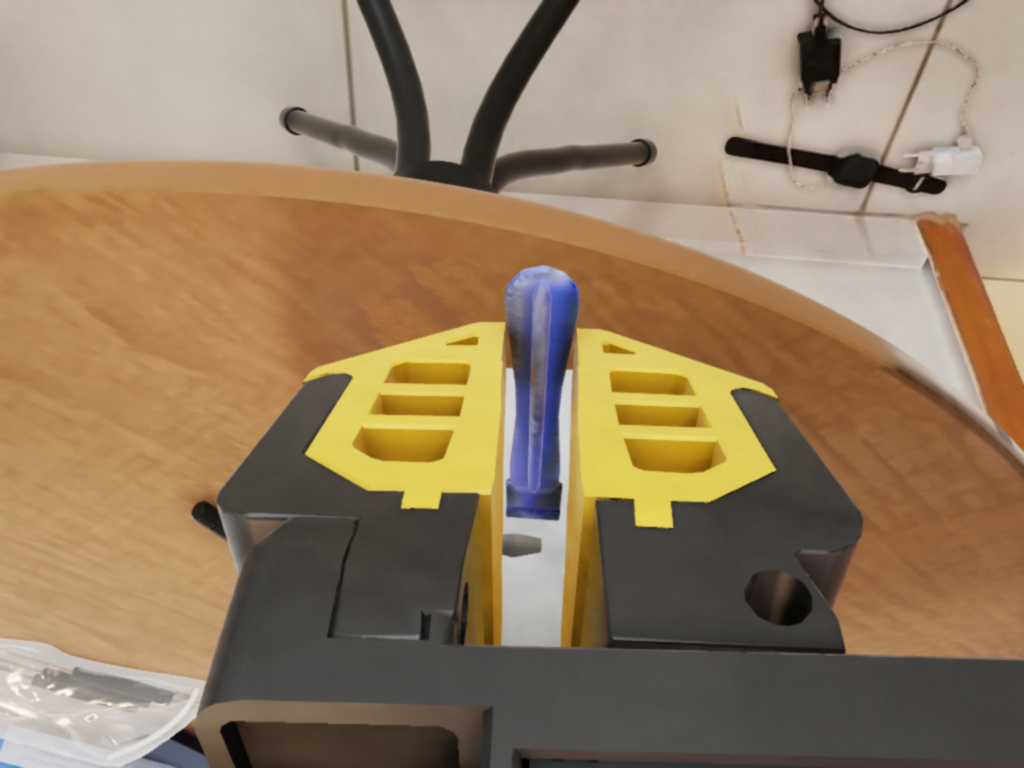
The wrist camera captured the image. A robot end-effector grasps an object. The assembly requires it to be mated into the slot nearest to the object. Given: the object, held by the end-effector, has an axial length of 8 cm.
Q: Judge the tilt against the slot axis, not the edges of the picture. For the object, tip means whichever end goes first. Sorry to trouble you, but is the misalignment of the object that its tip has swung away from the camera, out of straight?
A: Yes
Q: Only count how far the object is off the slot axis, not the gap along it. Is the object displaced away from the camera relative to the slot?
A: No
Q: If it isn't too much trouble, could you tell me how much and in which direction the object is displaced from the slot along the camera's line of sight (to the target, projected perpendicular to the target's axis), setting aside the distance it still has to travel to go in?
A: 3 mm toward the camera
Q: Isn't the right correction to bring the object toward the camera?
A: No
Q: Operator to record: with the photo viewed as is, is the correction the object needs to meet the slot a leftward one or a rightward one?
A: Leftward
